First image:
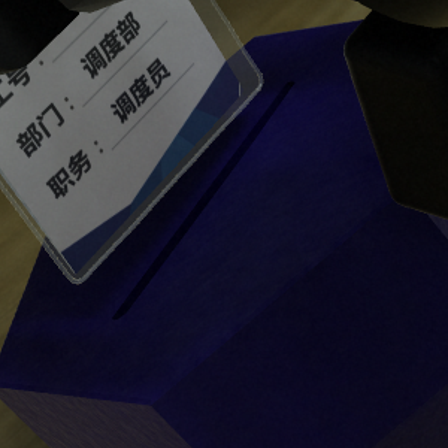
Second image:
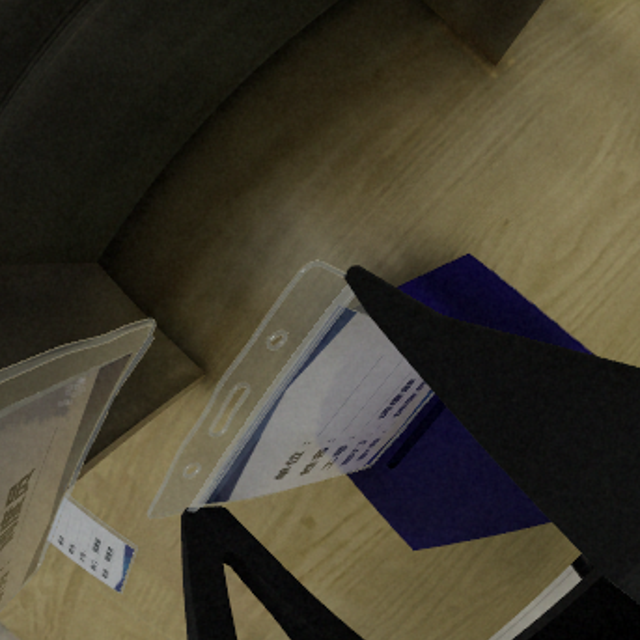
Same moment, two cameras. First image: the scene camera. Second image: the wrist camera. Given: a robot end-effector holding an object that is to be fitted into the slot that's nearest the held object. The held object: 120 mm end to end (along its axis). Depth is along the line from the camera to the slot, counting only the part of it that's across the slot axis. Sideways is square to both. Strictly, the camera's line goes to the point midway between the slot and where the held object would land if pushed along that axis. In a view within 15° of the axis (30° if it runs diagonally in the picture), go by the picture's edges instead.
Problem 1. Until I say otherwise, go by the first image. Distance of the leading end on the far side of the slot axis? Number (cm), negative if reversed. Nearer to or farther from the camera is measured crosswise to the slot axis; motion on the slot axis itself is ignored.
0.21
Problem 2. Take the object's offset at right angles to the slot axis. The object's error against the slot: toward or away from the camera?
Away
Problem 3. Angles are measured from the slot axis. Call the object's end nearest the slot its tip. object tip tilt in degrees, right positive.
-7
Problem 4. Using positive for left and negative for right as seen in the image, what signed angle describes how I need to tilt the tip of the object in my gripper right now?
-7°
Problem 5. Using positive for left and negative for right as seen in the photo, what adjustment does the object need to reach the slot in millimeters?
-3.9 mm
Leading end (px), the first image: [175, 183]
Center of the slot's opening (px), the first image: [208, 195]
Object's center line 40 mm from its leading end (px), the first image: [87, 53]
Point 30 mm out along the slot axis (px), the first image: [131, 108]
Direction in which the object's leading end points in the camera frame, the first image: [0.49, 0.76, 0.43]
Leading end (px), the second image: [422, 407]
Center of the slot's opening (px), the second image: [438, 408]
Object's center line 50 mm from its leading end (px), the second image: [367, 408]
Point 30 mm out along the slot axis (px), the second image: [404, 411]
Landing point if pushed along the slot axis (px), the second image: [429, 406]
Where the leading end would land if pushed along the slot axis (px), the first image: [193, 203]
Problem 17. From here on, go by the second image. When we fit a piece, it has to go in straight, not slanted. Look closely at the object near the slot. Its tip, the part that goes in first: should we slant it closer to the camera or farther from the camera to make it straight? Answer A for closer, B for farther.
A
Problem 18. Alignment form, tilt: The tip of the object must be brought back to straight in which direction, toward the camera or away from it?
The tip must be brought back 7° toward the camera.
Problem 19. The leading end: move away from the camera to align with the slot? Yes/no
No
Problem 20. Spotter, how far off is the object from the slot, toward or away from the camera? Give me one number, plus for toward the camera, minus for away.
-4.3 mm
